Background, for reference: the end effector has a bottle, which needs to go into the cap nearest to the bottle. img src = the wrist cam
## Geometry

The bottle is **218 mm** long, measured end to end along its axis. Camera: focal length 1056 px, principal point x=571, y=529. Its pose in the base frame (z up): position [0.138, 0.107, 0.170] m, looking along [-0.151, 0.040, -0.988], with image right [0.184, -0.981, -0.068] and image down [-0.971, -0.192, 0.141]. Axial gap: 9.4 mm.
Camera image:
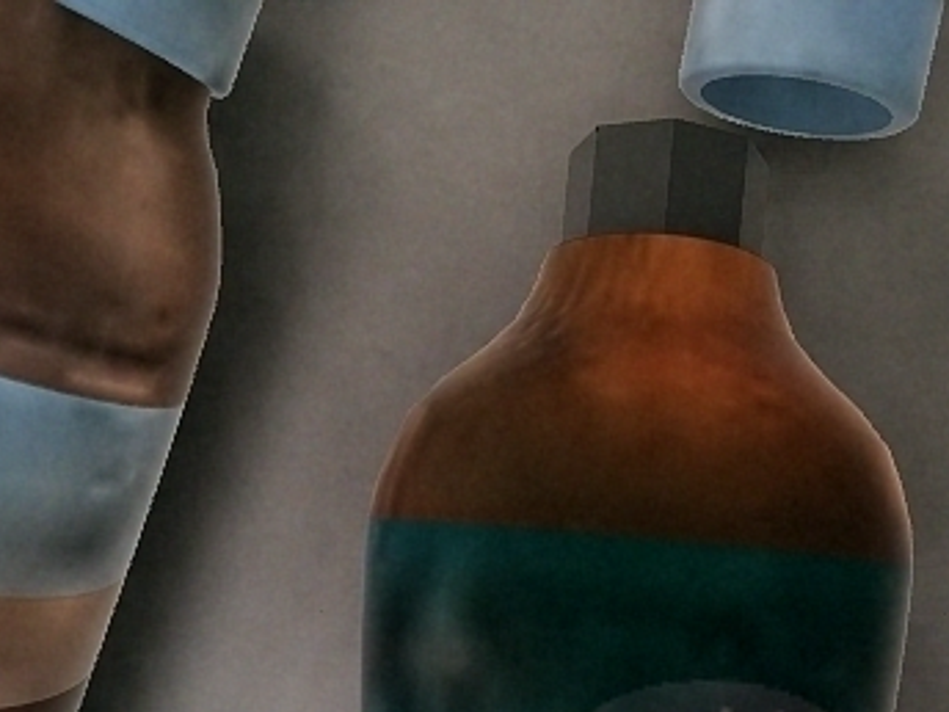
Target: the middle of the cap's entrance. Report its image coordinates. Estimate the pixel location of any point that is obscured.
x=794, y=107
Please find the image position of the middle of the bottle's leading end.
x=669, y=160
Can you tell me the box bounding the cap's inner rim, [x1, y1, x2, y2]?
[699, 74, 892, 135]
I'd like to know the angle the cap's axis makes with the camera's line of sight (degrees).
75°
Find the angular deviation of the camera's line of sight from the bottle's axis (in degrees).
68°
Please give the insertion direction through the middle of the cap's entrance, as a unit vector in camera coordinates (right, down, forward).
[0.18, -0.97, -0.14]
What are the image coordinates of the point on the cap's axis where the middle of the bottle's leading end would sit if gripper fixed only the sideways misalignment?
x=778, y=185
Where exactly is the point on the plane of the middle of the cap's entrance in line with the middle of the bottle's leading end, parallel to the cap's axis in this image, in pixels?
x=684, y=80
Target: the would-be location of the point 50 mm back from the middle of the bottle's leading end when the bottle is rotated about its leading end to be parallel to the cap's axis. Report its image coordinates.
x=592, y=555
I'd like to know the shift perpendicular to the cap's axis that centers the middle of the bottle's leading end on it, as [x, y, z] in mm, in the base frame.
[0.0, -13.9, -2.9]
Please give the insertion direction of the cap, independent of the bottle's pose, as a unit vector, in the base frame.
[1.00, 0.00, -0.01]
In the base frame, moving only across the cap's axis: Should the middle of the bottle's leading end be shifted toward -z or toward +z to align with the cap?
-z
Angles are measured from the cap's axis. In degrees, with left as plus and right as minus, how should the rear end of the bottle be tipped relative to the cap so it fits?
+6°
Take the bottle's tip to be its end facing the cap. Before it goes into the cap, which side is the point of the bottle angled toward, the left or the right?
It's angled toward the left.
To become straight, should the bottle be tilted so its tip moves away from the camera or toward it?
It should be tilted so its tip moves toward the camera.
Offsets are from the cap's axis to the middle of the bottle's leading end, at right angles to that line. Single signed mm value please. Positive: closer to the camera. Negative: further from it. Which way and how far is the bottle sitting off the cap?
3.4
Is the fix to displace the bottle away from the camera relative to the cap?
Yes
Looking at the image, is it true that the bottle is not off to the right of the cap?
Yes
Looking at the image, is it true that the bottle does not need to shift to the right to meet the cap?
No
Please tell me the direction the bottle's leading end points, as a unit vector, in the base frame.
[0.98, 0.10, -0.18]
